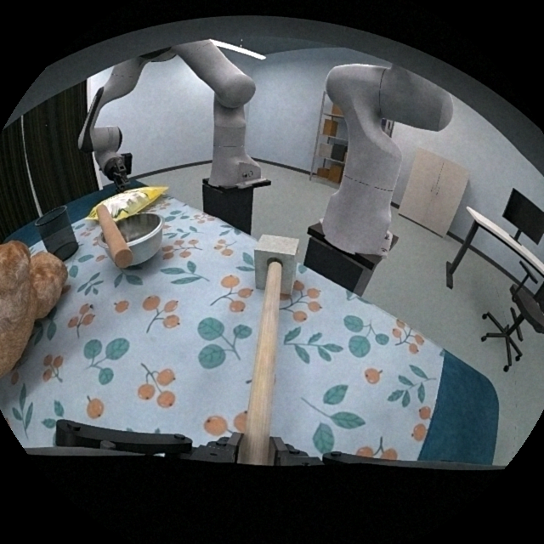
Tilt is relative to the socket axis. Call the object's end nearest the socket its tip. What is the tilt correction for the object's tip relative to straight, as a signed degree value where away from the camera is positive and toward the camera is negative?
-6°
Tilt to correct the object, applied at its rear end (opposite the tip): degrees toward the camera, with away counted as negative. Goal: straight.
-6°
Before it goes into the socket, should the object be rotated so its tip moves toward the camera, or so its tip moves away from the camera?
It should be rotated so its tip moves toward the camera.
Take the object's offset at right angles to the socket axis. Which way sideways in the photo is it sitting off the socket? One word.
right
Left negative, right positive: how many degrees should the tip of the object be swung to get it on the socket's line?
8°
